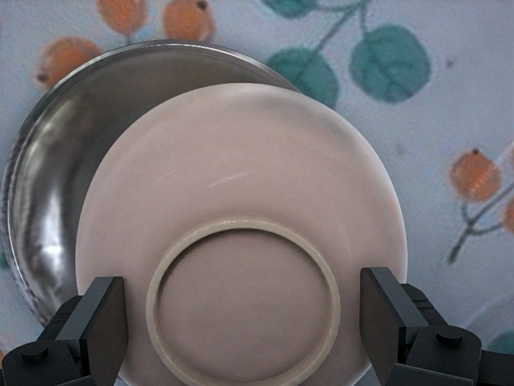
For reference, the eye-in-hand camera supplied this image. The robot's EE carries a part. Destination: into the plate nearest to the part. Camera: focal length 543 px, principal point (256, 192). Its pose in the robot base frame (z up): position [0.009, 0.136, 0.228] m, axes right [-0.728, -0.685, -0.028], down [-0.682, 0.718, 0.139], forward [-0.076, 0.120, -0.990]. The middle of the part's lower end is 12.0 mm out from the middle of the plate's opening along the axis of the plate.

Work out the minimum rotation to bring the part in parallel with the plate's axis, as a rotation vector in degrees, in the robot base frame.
[1, 6, 0]
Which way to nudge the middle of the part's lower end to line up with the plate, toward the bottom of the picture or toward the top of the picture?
Up
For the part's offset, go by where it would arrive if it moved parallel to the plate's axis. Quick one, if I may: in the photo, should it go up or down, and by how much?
Up, 5.6 mm
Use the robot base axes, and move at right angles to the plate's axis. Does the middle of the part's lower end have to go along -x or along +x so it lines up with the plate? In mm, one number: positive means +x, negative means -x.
23.7
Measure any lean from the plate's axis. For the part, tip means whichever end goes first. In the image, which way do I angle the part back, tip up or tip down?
Tip down
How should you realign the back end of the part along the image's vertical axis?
Tilt it up
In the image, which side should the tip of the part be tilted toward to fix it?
Right
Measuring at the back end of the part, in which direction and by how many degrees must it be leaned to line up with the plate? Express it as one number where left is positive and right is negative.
+3°
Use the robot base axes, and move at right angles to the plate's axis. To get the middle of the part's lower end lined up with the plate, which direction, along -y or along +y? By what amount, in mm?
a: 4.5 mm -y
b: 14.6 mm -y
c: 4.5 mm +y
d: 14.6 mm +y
d
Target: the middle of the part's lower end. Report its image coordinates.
(242, 244)
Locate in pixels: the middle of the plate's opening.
(175, 223)
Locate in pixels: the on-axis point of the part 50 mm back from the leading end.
(243, 300)
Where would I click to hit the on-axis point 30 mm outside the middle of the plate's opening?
(160, 240)
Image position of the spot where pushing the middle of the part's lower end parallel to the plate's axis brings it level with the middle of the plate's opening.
(244, 237)
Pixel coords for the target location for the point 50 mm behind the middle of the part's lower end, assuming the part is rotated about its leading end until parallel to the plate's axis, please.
(233, 285)
